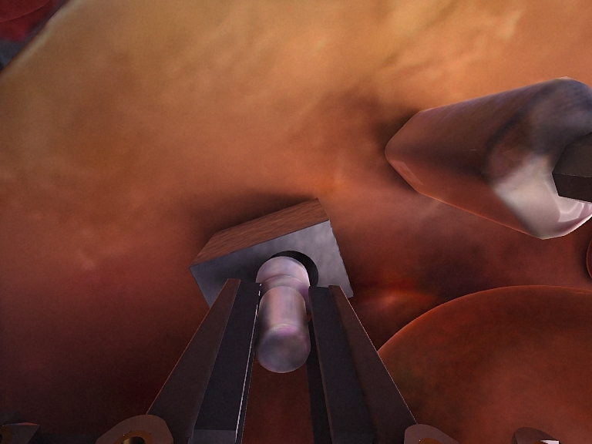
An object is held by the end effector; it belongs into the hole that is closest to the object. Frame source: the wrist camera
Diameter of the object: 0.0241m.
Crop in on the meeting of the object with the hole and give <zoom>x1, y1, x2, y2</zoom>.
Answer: <zoom>190, 190, 370, 370</zoom>
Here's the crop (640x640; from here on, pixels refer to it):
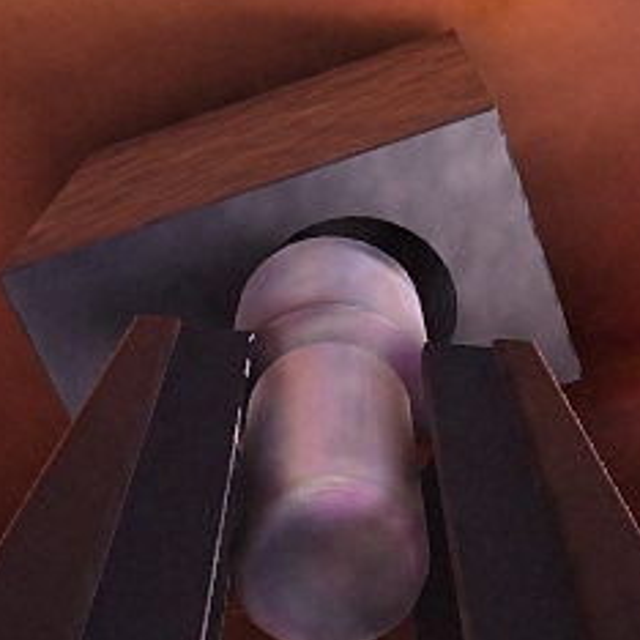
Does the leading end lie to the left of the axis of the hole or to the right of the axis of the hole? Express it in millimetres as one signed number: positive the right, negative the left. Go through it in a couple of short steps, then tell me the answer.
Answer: Leading end at (329, 318), hole at (354, 311)
Gap along the axis ≈ 0.4 mm
Pushed straight in, it lands at (329, 316)
Its miss has a component of 25.2 px to the left
Scale that way ≈ 7.55 px/mm
Offset = 25.2 / 7.55 = 3.3 mm
Answer: -3.3
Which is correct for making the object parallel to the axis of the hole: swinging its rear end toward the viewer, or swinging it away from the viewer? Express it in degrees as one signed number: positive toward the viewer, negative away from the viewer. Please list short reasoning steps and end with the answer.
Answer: If it were straight, the object would be seen about 29° from end-on
It's seen about 28° from end-on
Its rear end leans 29 - 28 = 1° toward the viewer, so its leading end points away from the viewer
Answer: -1
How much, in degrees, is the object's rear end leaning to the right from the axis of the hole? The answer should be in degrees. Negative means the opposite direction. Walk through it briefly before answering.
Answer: Leading end at (329, 318)
30 mm back along its center line: (329, 459)
If it were straight, that would be at (323, 462)
The difference has a component of 5.4 px to the right
At about 9.83 px/mm, that's 5.4 / 9.83 = 0.5 mm
Its rear end leans asin(0.5 / 30) = 1° that way, so its leading end points to the left
Answer: 1
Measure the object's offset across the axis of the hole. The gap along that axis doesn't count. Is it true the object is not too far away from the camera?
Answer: No
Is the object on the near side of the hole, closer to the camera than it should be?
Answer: No
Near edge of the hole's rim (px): (356, 216)
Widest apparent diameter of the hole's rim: 206 px
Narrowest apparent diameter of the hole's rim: 184 px
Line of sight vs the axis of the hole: 28°
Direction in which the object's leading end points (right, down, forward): [-0.05, -0.27, 0.96]
